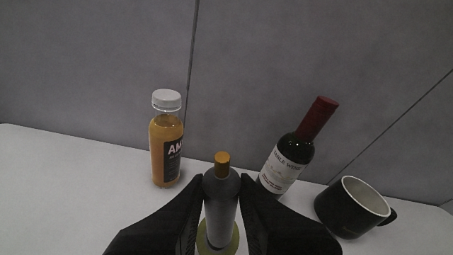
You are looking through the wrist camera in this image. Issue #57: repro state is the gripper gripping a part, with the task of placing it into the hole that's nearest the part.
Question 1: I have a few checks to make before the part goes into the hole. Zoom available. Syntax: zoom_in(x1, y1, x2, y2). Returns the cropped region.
zoom_in(170, 155, 270, 255)
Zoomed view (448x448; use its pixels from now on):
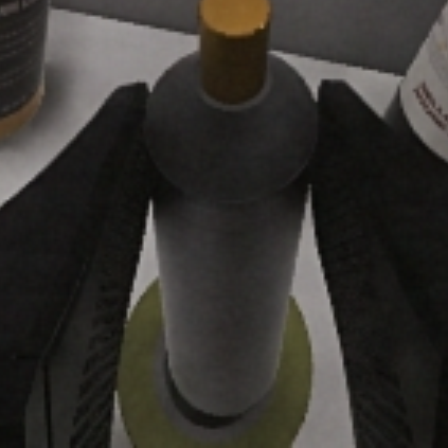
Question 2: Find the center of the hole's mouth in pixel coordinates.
[215, 361]
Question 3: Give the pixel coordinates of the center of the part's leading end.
[224, 347]
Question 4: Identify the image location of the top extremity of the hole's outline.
[217, 300]
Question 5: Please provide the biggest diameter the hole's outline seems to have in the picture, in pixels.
128 px
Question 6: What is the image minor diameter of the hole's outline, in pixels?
103 px
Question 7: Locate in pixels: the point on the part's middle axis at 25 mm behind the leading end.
[225, 305]
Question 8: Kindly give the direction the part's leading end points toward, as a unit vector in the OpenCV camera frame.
[-0.04, 0.80, 0.59]
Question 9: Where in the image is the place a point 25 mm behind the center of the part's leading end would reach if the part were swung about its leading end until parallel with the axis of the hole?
[226, 331]
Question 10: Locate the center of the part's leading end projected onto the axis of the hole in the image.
[216, 348]
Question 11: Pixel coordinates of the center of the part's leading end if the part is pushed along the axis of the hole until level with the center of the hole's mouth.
[222, 359]
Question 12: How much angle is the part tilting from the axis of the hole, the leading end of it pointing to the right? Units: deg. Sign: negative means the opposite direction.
1
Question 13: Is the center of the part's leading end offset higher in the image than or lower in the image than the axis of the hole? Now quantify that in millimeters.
higher, 0.3 mm
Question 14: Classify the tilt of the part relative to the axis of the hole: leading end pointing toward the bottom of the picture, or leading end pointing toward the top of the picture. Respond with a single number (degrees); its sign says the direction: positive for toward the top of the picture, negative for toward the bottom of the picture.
-11
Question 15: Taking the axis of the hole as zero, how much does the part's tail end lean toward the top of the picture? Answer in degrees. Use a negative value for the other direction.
11
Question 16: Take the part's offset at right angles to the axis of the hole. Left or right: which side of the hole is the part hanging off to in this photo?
right
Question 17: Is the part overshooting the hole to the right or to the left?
right
